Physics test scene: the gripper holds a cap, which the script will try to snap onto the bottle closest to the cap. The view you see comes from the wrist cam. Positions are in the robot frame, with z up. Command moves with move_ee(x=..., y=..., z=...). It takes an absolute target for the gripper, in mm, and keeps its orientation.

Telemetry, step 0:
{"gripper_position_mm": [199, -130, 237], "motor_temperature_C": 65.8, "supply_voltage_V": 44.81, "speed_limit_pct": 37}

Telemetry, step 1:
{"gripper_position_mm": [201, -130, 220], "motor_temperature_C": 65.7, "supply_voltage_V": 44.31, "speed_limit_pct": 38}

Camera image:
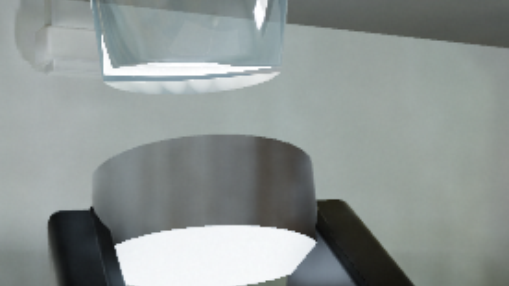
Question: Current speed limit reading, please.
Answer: 38%

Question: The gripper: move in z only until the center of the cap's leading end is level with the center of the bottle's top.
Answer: move_ee(x=201, y=-130, z=205)

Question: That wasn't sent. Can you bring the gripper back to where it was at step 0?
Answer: move_ee(x=199, y=-130, z=237)
